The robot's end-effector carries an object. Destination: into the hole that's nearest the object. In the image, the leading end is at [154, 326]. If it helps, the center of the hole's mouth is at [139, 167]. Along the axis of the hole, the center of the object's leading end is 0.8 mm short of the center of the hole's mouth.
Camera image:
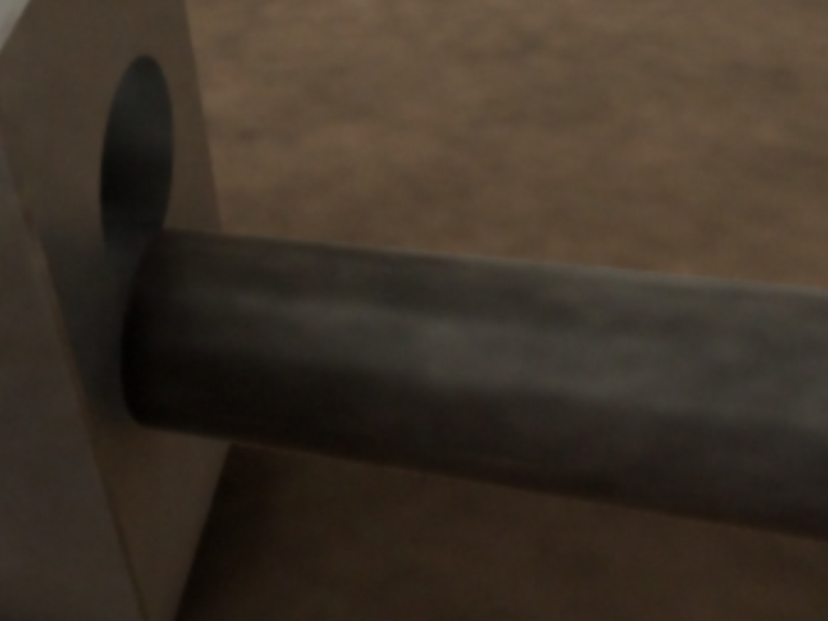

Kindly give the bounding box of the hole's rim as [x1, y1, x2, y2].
[100, 55, 173, 278]

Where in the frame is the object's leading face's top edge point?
[165, 223]

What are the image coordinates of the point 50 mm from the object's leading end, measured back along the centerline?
[746, 406]

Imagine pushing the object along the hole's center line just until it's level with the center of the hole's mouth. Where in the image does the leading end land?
[146, 325]

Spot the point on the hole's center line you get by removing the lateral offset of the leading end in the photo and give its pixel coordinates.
[147, 168]

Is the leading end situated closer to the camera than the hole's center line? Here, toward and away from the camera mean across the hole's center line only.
no

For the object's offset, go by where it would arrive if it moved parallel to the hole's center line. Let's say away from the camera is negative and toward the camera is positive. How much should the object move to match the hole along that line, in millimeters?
+6 mm

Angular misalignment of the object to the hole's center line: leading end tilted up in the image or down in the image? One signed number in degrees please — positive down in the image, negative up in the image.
-1.3

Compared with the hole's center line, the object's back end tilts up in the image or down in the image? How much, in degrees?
down, 1.3°

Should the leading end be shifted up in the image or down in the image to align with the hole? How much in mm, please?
up, 15 mm

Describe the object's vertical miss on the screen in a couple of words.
Too far down

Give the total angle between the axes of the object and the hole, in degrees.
1.4°
